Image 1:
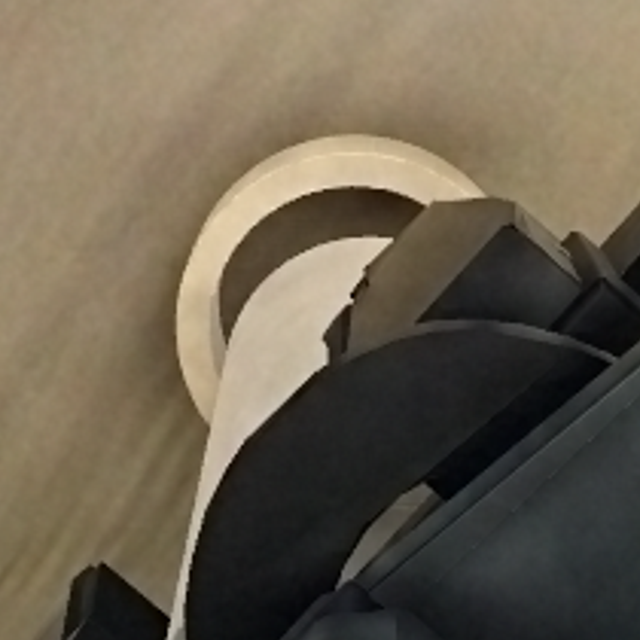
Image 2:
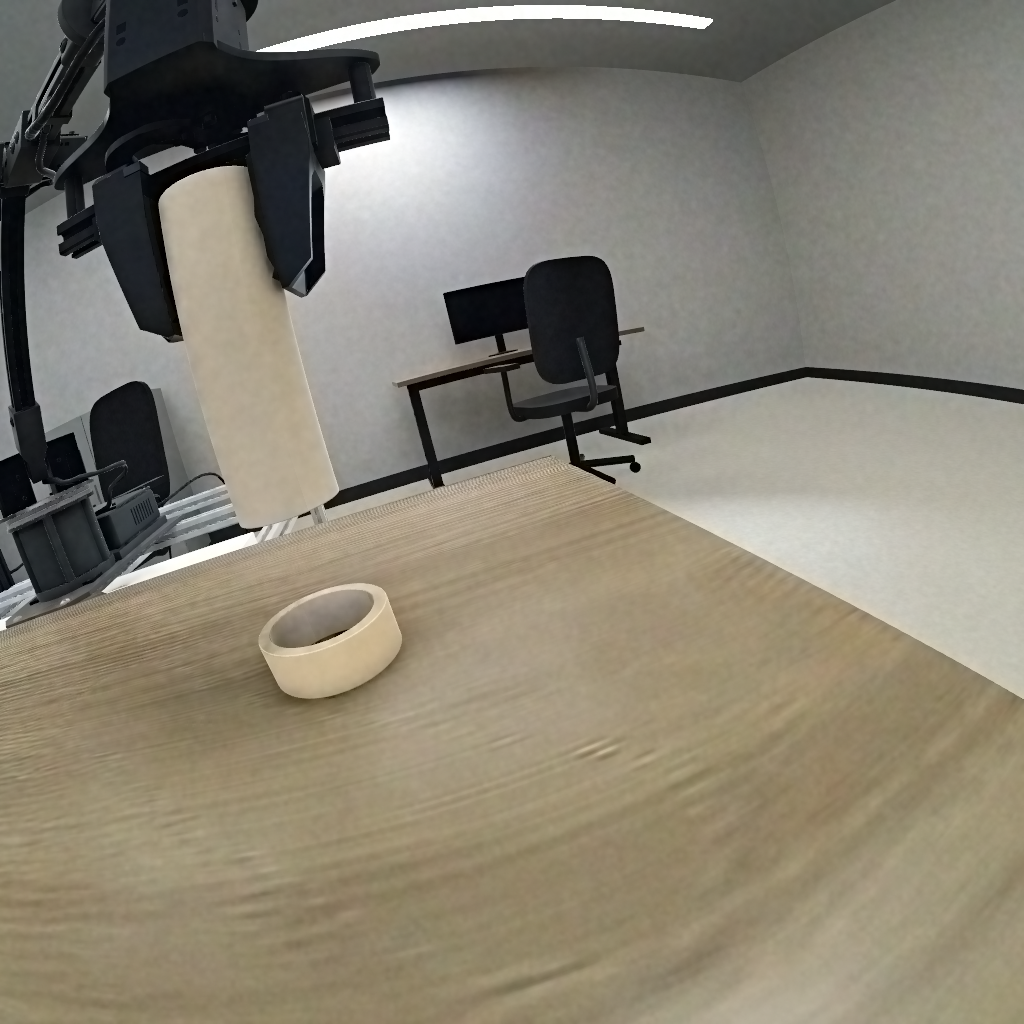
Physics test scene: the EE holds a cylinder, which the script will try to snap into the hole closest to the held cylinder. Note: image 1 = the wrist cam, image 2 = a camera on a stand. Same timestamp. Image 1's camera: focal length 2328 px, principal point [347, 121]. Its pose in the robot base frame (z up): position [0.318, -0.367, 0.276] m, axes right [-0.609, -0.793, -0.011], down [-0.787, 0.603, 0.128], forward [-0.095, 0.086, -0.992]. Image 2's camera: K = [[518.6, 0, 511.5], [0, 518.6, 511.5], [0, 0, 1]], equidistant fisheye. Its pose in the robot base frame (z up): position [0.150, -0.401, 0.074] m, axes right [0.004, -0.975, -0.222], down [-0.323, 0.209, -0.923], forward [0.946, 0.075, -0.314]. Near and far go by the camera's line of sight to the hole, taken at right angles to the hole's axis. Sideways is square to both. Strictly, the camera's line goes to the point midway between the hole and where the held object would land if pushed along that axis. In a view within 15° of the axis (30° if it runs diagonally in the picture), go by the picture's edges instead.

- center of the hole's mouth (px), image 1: [353, 328]
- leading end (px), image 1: [369, 378]
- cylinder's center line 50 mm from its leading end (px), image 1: [375, 532]
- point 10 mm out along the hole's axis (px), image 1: [352, 347]
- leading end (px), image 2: [289, 507]
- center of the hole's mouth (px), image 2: [320, 615]
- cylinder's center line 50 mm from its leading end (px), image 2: [236, 327]
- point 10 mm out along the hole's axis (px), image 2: [308, 585]
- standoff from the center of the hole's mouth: 33 mm
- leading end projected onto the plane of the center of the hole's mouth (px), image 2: [329, 613]
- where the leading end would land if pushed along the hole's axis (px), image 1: [369, 310]

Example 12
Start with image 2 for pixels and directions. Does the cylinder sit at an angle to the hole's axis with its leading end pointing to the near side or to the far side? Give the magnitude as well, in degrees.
far side, 1 degree

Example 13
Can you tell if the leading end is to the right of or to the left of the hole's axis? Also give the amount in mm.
right, 3 mm
